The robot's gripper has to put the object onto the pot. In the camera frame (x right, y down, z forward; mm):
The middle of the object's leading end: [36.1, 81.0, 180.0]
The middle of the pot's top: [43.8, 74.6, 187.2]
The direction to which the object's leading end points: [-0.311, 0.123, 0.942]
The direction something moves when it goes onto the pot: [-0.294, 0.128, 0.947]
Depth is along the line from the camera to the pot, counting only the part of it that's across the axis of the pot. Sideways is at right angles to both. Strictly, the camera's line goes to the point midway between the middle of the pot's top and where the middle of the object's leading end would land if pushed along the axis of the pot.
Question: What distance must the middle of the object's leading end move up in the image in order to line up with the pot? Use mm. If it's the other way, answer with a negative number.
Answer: 10.9

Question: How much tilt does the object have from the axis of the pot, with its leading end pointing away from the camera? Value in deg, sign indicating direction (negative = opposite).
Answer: -1

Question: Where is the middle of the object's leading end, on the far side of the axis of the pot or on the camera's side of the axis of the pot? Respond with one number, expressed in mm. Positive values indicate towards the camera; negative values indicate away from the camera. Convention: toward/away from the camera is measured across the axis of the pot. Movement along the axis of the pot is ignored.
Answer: 4.4
